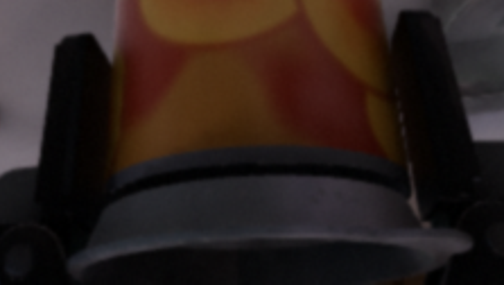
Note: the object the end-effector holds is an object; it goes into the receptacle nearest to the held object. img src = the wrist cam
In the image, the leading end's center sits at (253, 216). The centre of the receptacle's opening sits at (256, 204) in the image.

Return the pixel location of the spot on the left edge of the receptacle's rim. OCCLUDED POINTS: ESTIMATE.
(110, 209)
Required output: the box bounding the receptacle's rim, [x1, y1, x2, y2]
[109, 163, 407, 232]
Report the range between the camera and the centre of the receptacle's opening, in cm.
13.5 cm
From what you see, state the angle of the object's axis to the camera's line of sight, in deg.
78
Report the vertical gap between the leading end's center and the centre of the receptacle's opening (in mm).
5
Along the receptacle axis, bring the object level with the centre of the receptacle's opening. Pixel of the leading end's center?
(252, 190)
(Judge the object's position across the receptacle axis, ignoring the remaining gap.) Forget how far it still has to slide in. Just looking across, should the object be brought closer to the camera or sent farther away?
farther away
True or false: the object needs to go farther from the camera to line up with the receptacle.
True
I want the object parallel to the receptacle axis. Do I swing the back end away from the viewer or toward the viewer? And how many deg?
1° away
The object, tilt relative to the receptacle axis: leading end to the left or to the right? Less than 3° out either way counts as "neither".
neither
